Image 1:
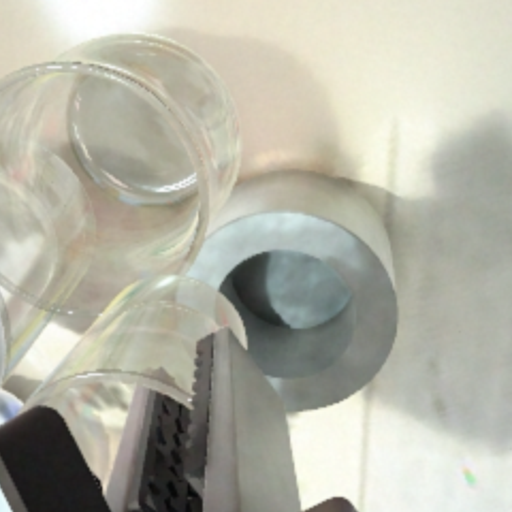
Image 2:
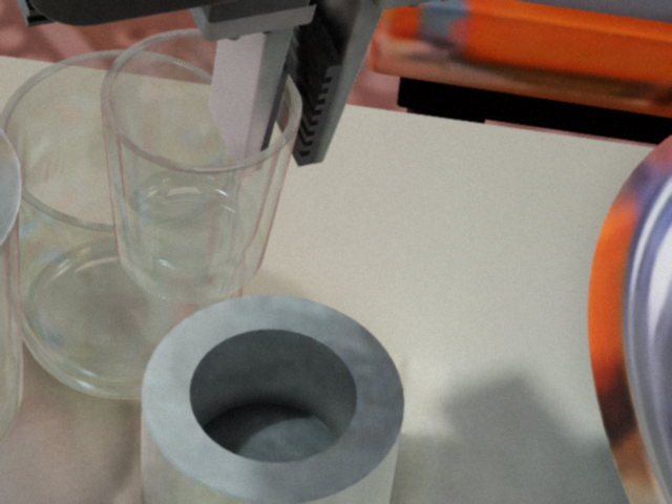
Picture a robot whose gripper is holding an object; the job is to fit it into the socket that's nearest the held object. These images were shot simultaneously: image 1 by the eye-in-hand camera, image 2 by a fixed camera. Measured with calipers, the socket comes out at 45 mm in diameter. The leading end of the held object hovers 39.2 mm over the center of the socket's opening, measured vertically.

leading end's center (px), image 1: x=175, y=337
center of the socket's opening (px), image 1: x=284, y=316
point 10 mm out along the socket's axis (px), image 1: x=281, y=331
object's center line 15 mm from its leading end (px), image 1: x=163, y=368
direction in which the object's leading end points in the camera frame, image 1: [0.07, -0.30, 0.95]
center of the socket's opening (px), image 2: x=273, y=394
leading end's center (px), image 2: x=190, y=249
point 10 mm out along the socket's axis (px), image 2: x=275, y=371
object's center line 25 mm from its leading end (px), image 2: x=195, y=184
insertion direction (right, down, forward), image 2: [-0.07, 0.66, 0.75]
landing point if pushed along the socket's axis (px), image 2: x=187, y=344
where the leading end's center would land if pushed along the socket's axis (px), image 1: x=202, y=275

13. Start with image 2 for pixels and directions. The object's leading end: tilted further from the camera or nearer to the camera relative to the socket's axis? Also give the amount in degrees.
1° further

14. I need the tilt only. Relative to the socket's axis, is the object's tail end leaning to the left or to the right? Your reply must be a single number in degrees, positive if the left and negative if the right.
-2

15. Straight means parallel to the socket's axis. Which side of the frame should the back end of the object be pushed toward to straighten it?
Left

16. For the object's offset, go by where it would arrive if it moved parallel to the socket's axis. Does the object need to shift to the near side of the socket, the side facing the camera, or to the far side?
near

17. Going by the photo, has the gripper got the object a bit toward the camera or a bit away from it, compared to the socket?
A bit away from the camera, 15.6 mm.

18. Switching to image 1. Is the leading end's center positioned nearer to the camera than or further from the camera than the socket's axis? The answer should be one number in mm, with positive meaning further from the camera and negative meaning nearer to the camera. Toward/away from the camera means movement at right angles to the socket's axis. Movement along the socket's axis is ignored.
-5.1

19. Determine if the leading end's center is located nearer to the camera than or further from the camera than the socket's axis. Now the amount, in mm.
5.1 mm nearer
